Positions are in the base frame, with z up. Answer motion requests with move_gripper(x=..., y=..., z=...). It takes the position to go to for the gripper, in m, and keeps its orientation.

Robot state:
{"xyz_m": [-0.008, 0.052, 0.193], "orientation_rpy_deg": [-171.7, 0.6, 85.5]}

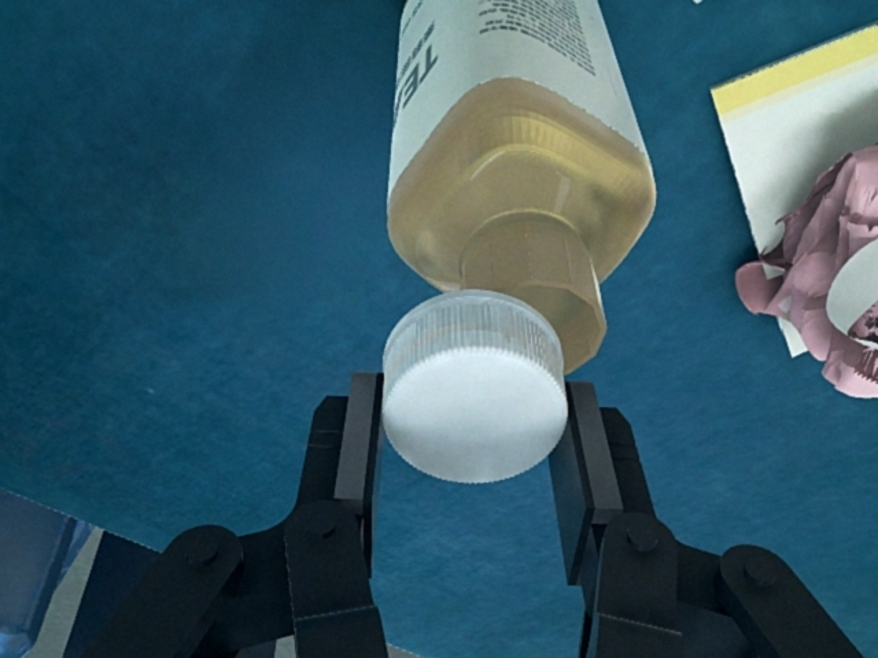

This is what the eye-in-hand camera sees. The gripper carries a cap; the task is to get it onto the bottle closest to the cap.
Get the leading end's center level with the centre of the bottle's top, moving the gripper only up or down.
move_gripper(x=-0.008, y=0.052, z=0.183)

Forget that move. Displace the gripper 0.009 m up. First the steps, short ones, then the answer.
Now at [-0.008, 0.052, 0.193]
Move by [0.000, 0.000, 0.009]
x: -0.008 + 0.000 = -0.008
y: 0.052 + 0.000 = 0.052
z: 0.193 + 0.009 = 0.202
So: move_gripper(x=-0.008, y=0.052, z=0.202)
